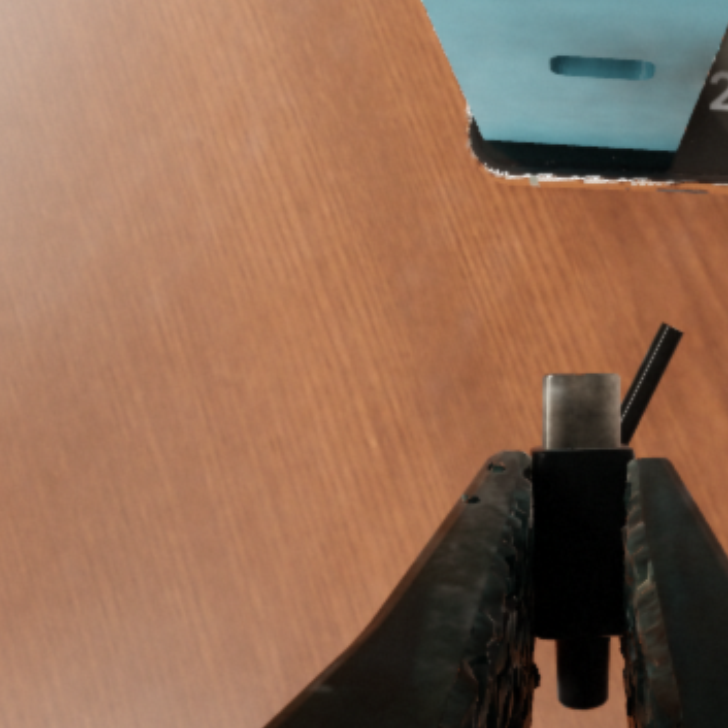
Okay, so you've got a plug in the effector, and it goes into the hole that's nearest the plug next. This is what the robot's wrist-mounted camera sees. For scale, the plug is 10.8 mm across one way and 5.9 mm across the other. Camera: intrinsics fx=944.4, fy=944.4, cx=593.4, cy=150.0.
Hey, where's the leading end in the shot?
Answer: (581, 373)

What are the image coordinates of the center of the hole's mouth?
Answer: (602, 68)

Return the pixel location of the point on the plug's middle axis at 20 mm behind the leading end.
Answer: (582, 576)

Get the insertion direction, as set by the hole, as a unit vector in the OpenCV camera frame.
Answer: [0.06, -0.97, 0.23]

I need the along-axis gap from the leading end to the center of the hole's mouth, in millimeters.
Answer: 35.3

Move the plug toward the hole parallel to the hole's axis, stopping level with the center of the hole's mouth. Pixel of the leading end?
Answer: (601, 56)

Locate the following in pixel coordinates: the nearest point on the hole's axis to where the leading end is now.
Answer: (582, 373)

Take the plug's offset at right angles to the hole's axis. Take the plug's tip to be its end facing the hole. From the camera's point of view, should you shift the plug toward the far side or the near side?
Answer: The far side

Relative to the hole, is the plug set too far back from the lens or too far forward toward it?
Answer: Too far forward toward the lens, 4.4 mm.

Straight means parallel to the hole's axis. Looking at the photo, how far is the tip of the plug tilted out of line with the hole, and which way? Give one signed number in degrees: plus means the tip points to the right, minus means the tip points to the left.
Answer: -4°

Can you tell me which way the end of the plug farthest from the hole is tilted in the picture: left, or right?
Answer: Right

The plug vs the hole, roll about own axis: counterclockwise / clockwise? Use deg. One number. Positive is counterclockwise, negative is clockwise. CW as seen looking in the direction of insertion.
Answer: -9

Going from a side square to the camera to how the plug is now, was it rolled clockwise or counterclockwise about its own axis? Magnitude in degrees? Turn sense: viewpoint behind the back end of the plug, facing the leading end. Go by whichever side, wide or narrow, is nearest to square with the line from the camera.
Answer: 8° clockwise

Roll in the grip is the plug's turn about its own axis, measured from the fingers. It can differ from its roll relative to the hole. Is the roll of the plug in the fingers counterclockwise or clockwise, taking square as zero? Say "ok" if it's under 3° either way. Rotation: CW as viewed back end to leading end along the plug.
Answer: clockwise

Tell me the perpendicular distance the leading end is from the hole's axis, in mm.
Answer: 4.4
